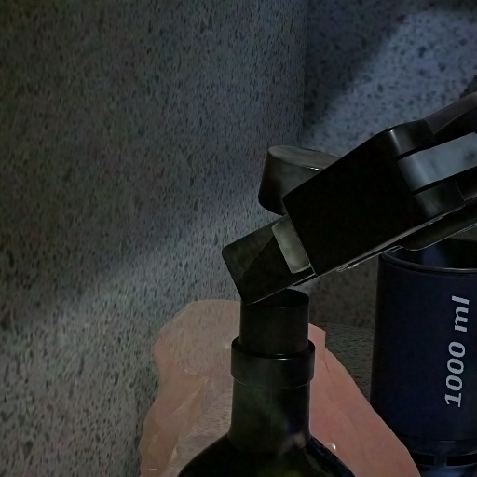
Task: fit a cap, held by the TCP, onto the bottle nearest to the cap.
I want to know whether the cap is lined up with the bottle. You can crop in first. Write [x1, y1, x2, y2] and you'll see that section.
[150, 80, 430, 360]
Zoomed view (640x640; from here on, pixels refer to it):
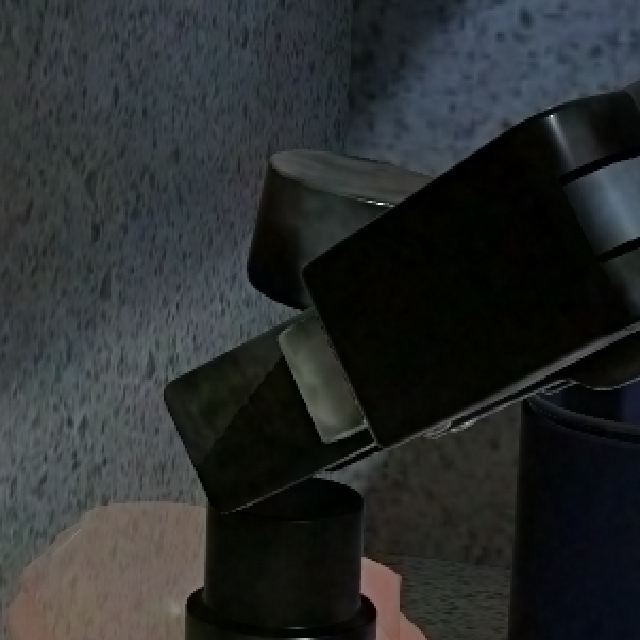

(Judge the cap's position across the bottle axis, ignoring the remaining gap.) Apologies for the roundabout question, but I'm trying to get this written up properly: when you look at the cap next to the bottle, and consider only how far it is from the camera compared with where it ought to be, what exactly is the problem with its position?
It's too close to the camera
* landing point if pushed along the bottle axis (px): (331, 501)
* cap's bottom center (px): (340, 297)
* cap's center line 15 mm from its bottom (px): (361, 203)
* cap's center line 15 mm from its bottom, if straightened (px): (345, 200)

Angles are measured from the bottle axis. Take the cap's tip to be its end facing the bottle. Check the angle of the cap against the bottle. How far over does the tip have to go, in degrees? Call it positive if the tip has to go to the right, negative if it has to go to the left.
+9°

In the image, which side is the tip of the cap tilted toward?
Left

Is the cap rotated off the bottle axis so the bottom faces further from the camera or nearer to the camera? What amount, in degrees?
further, 2°

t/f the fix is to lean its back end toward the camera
false
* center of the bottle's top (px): (286, 495)
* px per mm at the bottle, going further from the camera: 1.9
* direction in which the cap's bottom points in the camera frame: [-0.19, 0.94, 0.28]
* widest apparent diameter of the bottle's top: 158 px
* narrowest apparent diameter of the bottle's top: 46 px
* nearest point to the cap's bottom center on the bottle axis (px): (295, 292)
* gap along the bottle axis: 32 mm
